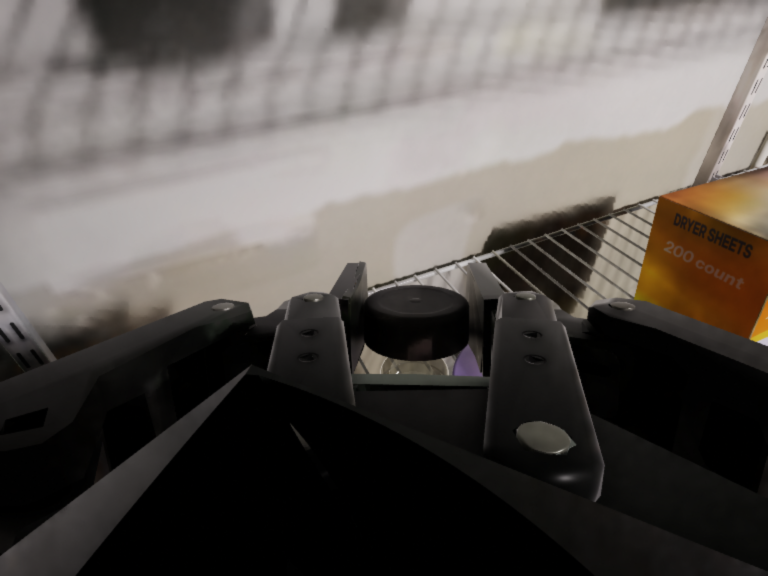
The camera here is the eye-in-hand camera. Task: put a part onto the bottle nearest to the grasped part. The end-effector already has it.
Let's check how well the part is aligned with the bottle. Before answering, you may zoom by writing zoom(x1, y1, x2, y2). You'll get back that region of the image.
zoom(290, 260, 560, 530)
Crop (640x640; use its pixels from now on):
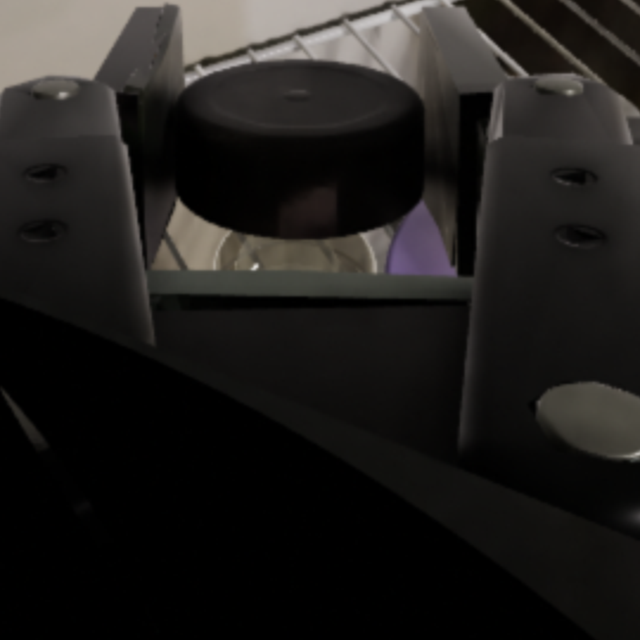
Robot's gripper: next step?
Tilt the part's rear end 22 deg toward the viewer, pivoting on its leading end. Move the part 13 mm away from the viewer. Then slide it straight on.
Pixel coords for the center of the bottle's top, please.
x=295, y=262
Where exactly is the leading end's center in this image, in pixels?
x=298, y=183
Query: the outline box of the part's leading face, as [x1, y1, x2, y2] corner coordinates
[175, 137, 423, 241]
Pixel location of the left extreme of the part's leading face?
x=175, y=182
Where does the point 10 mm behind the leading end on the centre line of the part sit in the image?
x=298, y=107
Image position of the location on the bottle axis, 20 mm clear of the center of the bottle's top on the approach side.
x=297, y=168
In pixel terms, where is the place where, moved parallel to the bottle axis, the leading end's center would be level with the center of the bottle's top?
x=294, y=335
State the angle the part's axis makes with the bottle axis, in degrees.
22 deg
